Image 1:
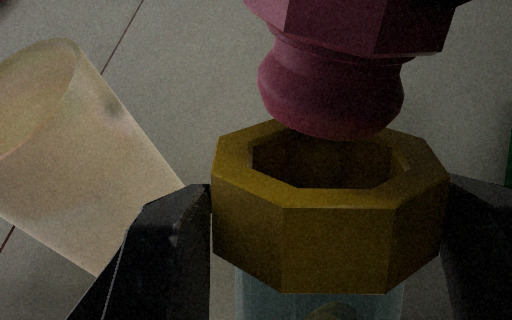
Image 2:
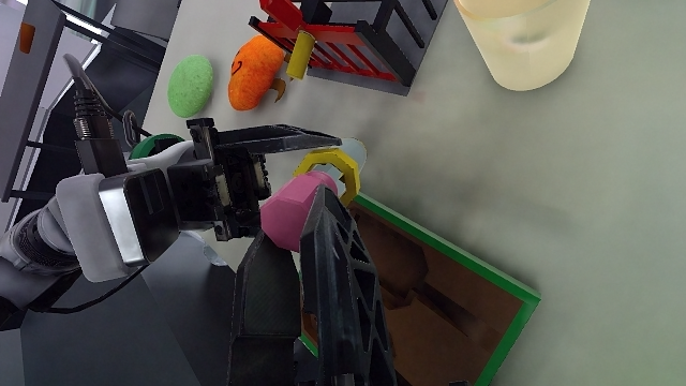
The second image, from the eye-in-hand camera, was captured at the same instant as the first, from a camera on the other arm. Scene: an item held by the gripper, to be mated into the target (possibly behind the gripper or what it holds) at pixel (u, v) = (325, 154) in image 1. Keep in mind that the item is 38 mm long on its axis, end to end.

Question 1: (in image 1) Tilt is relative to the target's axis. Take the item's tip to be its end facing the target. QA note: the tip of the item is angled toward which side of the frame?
Left
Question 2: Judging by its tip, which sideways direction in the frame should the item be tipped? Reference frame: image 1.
Right
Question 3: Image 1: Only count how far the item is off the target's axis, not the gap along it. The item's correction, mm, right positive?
0.7 mm
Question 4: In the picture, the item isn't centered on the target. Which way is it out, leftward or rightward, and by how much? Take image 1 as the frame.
Leftward, 0.7 mm
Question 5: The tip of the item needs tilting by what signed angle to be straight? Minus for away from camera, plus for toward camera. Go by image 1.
+6.1°
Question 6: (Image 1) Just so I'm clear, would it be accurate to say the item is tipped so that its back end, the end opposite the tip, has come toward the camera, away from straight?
Yes
